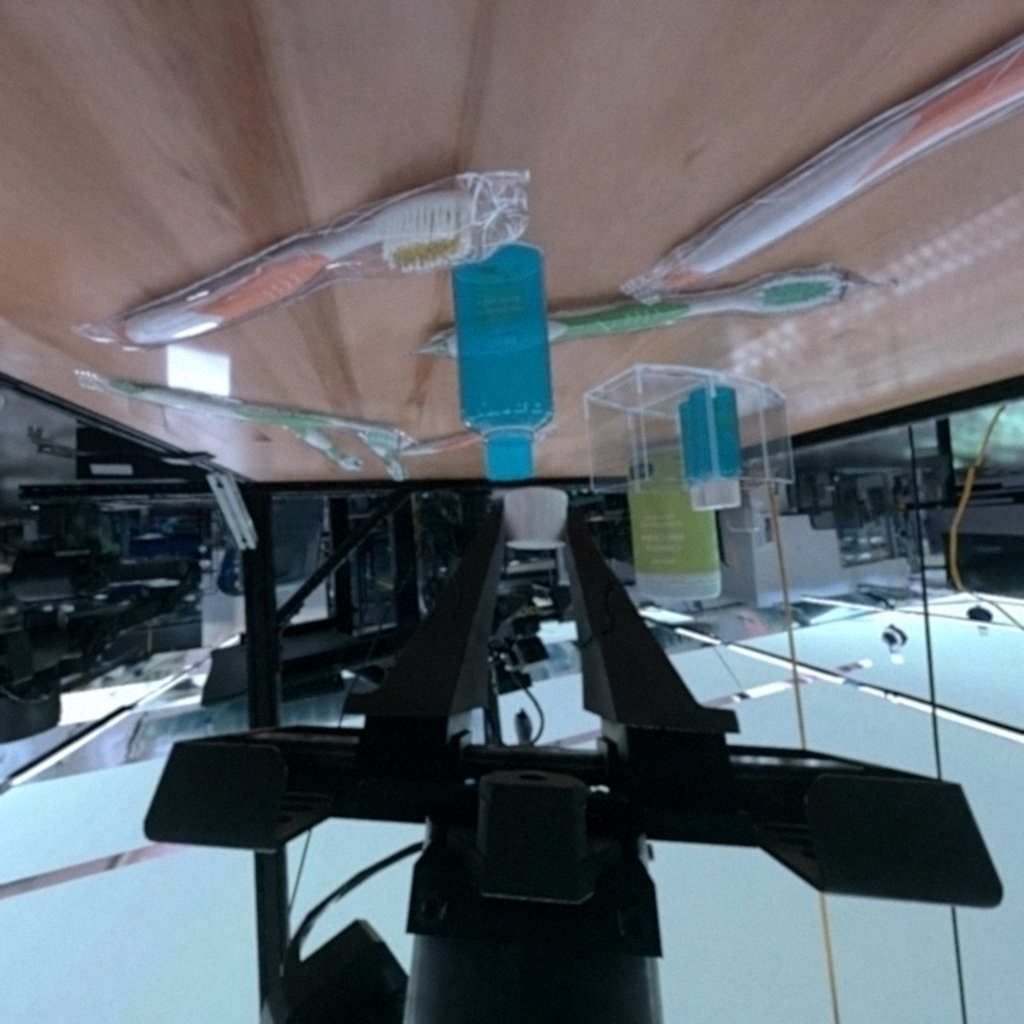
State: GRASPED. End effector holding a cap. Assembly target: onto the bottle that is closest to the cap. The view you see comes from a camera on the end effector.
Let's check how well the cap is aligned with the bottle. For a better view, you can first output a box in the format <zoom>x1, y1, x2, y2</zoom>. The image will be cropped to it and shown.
<zoom>440, 420, 600, 580</zoom>
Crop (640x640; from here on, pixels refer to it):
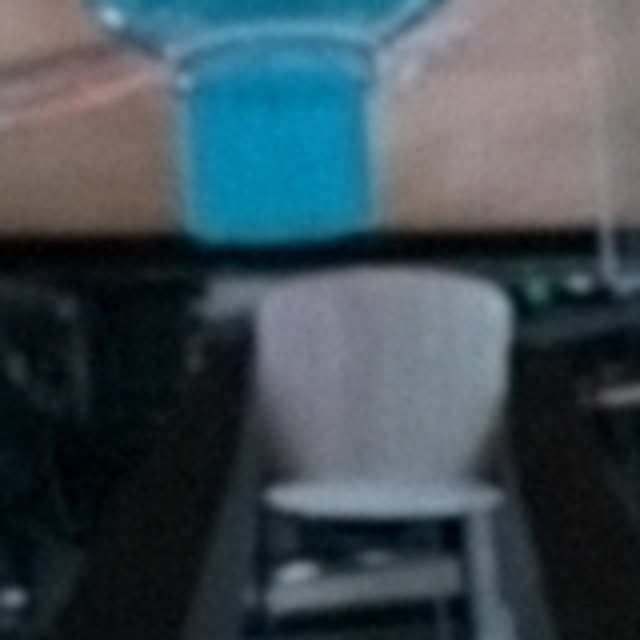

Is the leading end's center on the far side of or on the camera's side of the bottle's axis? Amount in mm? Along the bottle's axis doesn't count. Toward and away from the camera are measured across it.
Can't tell exactly from this view: somewhere between 9.0 mm to the camera's side and 2.0 mm to the far side. I'd look again from closer, or from another side.

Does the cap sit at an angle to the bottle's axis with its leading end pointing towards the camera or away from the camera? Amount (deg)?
9° away

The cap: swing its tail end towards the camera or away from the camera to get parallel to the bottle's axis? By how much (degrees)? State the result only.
9° away

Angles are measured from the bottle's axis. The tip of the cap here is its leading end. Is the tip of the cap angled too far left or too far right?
Too far right

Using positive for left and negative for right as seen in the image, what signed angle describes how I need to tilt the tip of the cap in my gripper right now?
4°

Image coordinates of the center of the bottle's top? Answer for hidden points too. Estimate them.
[284, 226]

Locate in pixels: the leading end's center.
[382, 305]

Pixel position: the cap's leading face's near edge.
[385, 270]

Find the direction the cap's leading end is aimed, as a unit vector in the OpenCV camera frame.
[0.01, -0.98, 0.22]

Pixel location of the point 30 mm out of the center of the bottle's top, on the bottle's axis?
[303, 539]

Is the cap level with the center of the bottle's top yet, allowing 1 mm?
No

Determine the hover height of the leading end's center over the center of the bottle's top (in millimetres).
8.5

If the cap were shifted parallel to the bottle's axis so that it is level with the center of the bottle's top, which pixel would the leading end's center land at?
[376, 215]
